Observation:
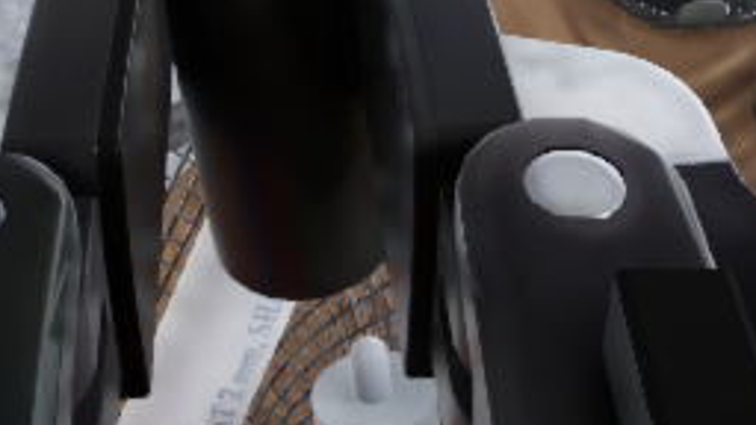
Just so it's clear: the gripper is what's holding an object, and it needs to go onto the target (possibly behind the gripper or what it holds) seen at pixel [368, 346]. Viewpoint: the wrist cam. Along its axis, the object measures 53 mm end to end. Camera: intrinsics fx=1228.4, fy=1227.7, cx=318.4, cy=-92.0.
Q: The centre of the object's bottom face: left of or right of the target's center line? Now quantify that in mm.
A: Left, 5.9 mm
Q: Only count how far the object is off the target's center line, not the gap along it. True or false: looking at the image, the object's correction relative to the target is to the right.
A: True
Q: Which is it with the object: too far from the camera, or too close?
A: Too close to the camera, 1.2 mm.
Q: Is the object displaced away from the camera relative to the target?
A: No
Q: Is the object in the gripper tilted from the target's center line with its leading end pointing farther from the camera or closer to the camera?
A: Closer
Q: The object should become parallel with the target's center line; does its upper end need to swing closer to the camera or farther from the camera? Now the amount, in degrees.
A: Closer, 5 degrees
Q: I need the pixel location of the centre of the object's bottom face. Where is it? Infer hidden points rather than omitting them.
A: [306, 225]
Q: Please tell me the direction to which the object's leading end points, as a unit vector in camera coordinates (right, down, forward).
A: [0.13, 0.83, 0.55]
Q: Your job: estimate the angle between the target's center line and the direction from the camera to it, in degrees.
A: 32 degrees
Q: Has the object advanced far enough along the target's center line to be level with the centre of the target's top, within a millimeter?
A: No
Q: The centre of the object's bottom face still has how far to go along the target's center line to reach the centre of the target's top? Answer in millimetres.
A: 23.5 mm
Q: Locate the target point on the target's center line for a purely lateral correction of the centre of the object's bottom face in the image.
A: [365, 212]
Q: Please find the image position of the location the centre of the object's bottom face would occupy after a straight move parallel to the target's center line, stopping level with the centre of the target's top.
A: [316, 358]
